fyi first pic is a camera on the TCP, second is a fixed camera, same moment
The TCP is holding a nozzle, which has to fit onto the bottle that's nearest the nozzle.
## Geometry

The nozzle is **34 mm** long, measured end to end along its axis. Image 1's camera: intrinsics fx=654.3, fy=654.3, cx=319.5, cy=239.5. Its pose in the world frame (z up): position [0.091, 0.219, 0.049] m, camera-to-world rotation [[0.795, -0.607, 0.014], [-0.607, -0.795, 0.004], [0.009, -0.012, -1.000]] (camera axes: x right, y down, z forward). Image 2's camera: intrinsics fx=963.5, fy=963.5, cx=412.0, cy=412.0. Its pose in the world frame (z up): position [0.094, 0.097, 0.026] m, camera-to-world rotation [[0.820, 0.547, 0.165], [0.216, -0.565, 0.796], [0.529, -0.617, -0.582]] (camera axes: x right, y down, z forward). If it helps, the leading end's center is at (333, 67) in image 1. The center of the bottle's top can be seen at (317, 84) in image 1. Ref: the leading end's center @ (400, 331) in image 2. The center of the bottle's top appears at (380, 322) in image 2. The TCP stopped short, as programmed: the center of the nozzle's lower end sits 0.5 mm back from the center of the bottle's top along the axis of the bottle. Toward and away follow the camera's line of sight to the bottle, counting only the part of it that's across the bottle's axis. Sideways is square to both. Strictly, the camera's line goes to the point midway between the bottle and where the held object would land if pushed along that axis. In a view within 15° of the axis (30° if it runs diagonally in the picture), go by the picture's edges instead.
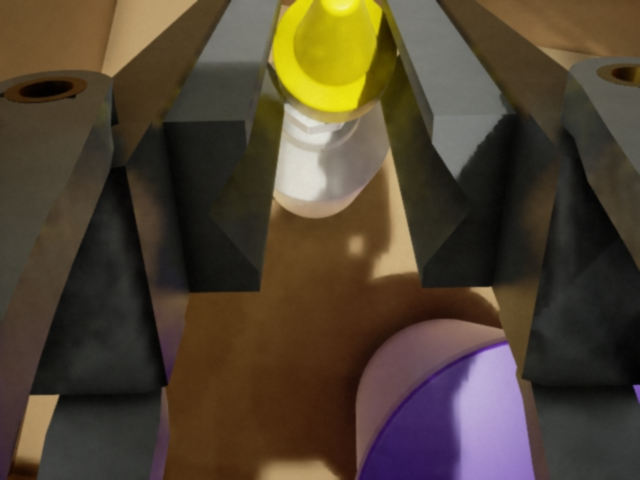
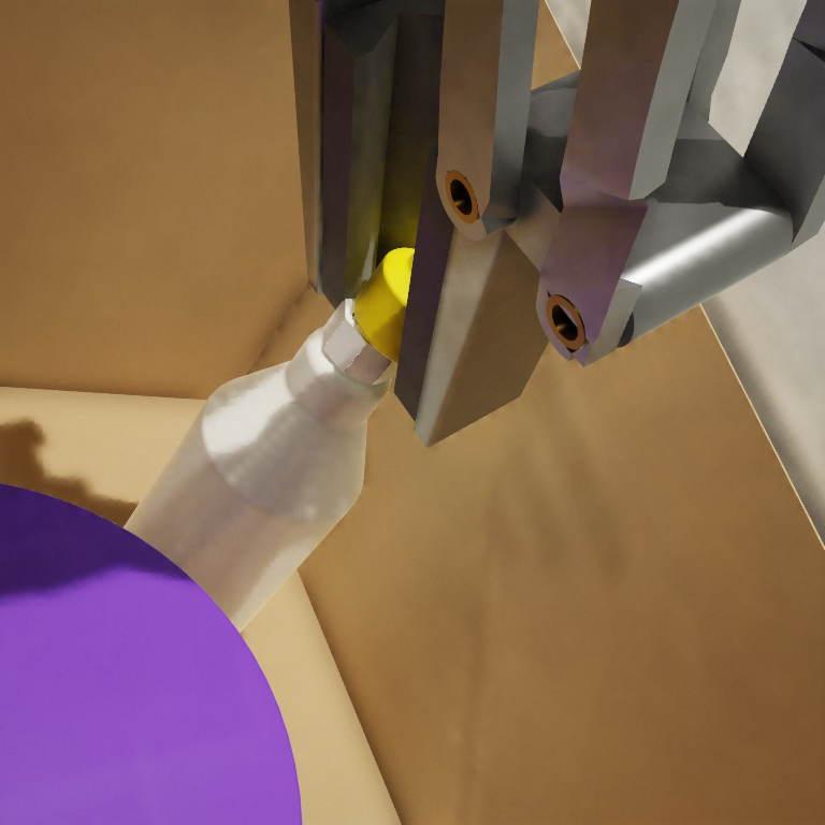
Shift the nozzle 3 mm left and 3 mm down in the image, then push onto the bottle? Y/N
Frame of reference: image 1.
Yes. It's already straight, so go ahead.
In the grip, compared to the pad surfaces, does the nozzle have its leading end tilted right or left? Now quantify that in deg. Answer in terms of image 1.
Left, 1.2 deg
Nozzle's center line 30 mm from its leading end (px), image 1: (339, 5)
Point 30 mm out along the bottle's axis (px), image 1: (319, 27)
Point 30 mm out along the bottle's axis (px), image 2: (476, 196)
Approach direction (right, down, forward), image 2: [-0.53, 0.62, 0.58]
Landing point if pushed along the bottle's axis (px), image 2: (399, 333)
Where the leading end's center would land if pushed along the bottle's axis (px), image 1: (333, 68)
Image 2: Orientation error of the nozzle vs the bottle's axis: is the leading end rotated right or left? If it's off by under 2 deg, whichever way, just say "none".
none
